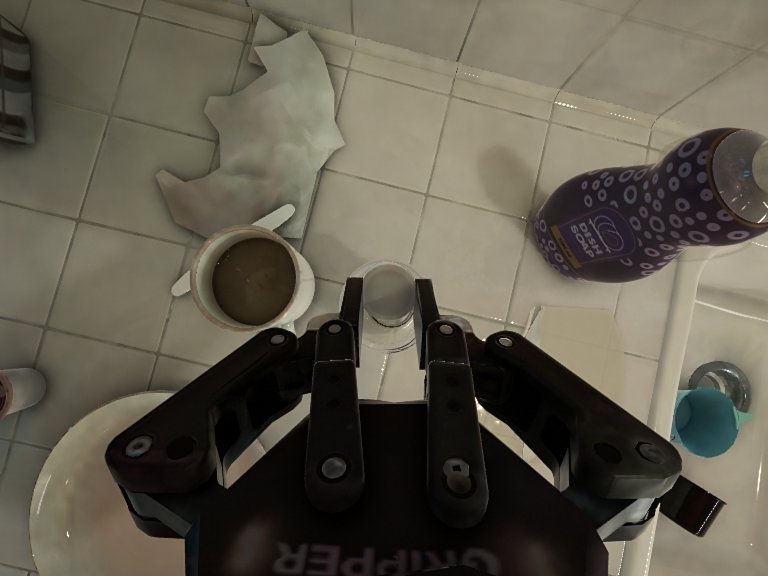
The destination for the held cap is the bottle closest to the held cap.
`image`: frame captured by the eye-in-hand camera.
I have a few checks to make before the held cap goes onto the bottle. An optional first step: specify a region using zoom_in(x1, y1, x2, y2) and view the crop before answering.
zoom_in(330, 230, 450, 350)
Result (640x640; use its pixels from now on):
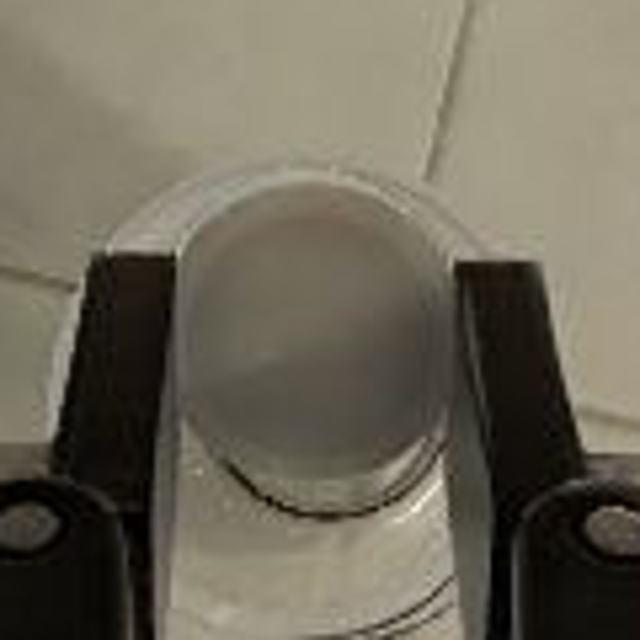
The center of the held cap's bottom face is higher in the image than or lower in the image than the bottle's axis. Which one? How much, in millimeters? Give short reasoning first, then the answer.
Leading end at (306, 313), bottle at (330, 393)
Gap along the axis ≈ 27.7 mm
Pushed straight on, it lands at (291, 330)
Its miss has a component of 63.2 px toward the top of the picture
Scale that way ≈ 10.02 px/mm
Offset = 63.2 / 10.02 = 6.3 mm
Answer: 6.3 mm higher
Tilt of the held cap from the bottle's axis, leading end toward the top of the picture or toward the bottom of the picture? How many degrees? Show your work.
Leading end at (306, 313)
10 mm back along its center line: (310, 332)
If it were straight, that would be at (313, 306)
The difference has a component of 25.4 px toward the bottom of the picture
At about 12.18 px/mm, that's 25.4 / 12.18 = 2.1 mm
Its rear end leans asin(2.1 / 10) = 12° that way, so its leading end points toward the top of the picture
Answer: 12° up
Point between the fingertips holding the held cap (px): (308, 360)
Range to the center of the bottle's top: 21.0 cm
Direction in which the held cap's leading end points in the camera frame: [-0.02, -0.15, 0.99]
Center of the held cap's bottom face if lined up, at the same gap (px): (352, 386)
